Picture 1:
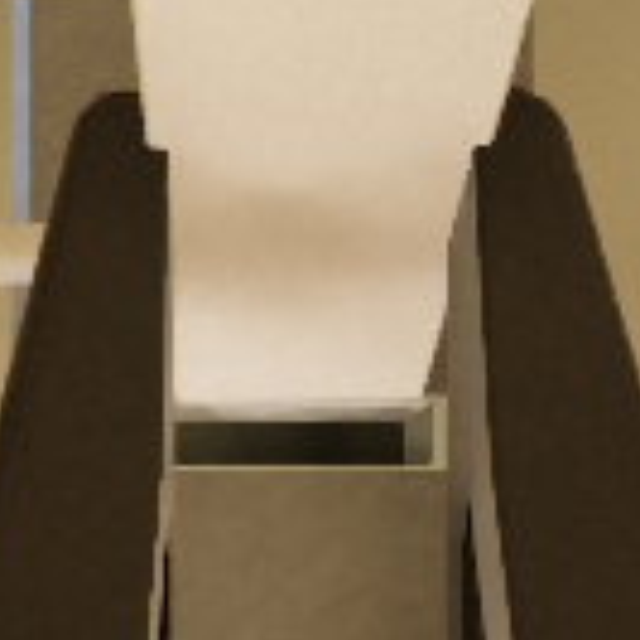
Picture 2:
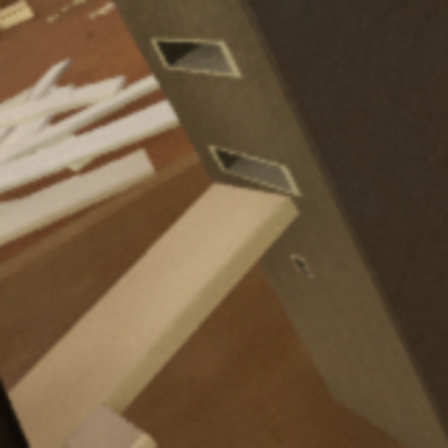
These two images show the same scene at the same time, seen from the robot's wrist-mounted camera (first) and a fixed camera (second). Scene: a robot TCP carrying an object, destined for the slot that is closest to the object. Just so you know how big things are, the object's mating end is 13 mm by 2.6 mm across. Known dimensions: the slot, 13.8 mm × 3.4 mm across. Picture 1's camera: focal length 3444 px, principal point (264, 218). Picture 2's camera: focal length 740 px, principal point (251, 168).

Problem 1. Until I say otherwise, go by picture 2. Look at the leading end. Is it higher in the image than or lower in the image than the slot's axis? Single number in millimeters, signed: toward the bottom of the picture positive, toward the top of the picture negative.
2.6
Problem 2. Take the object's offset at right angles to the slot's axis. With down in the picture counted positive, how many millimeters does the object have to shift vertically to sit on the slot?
-2.6 mm
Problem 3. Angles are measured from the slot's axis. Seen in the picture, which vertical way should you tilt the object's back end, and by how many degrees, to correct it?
Up, 7°
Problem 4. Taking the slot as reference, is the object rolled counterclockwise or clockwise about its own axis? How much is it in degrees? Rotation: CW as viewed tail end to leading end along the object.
0°
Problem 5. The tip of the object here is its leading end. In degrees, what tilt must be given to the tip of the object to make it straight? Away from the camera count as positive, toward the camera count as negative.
-3°
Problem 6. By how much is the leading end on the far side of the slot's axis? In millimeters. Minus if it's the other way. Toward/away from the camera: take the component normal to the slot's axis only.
1.1
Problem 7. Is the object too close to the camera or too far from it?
Too far
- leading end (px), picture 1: (297, 375)
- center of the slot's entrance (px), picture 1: (301, 432)
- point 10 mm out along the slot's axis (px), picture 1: (324, 413)
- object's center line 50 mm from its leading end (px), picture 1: (306, 116)
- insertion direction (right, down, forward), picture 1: [-0.10, 0.15, 0.98]
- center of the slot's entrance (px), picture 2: (251, 168)
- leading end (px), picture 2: (255, 195)
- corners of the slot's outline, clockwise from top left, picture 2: (213, 147), (281, 166), (294, 192), (225, 170)
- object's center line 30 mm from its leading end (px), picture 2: (56, 410)
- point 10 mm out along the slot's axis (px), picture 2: (182, 224)
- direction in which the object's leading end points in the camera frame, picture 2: [0.63, -0.66, 0.41]
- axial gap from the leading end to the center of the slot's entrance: 1.2 mm
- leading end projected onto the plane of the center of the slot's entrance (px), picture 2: (263, 189)
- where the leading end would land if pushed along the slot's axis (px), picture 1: (295, 378)
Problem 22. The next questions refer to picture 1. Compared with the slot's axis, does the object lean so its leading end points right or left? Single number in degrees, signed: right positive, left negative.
6
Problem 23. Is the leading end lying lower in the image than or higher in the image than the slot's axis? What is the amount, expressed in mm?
higher, 2.8 mm
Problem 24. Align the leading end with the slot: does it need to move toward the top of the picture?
no
